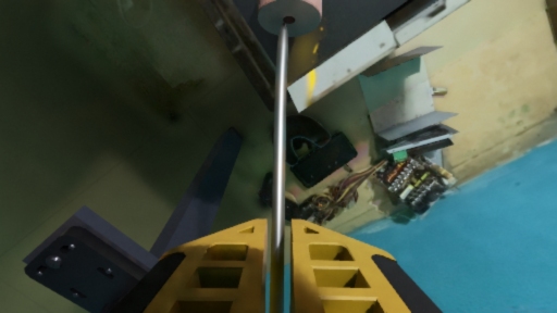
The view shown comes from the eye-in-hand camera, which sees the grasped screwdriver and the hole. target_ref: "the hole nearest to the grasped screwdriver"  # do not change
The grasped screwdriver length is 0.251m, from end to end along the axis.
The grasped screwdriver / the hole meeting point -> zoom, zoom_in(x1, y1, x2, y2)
zoom_in(210, 0, 320, 110)
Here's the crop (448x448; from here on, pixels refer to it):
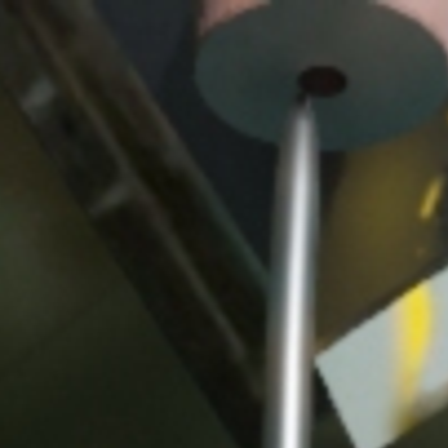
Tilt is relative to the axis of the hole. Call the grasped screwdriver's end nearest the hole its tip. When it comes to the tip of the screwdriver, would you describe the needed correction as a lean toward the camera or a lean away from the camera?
Toward
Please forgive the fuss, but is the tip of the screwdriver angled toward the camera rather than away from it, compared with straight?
No
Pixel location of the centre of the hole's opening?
x=322, y=82
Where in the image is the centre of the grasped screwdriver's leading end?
x=301, y=96
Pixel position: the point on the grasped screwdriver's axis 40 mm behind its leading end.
x=293, y=413
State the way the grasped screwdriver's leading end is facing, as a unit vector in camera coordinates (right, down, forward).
[0.03, -0.96, 0.28]
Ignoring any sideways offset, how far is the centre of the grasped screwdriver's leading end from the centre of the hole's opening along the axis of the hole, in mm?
2.8 mm
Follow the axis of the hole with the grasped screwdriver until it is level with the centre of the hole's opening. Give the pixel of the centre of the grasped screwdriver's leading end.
x=302, y=73
